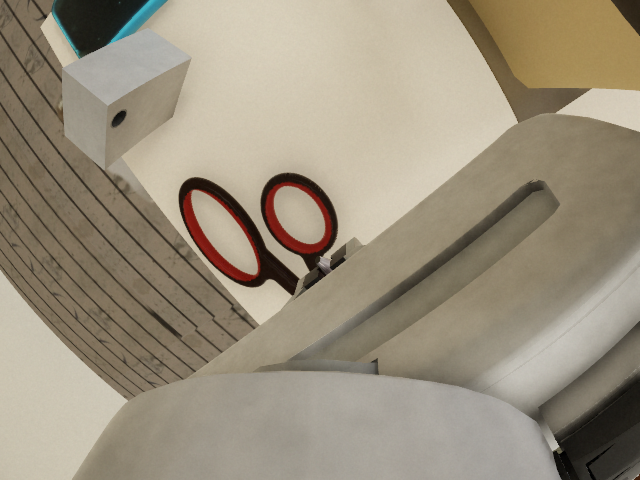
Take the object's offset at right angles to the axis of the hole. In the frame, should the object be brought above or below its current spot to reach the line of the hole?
Below
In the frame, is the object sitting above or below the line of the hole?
Above
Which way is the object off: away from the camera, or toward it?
toward
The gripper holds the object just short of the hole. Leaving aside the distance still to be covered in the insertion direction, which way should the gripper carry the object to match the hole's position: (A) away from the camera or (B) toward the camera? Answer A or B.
A
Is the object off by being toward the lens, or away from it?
Toward the lens, 2.8 mm.
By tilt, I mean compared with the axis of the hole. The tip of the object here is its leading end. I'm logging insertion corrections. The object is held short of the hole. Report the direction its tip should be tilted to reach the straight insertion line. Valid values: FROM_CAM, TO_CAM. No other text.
FROM_CAM
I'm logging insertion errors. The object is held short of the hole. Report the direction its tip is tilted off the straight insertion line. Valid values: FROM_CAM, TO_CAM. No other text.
TO_CAM
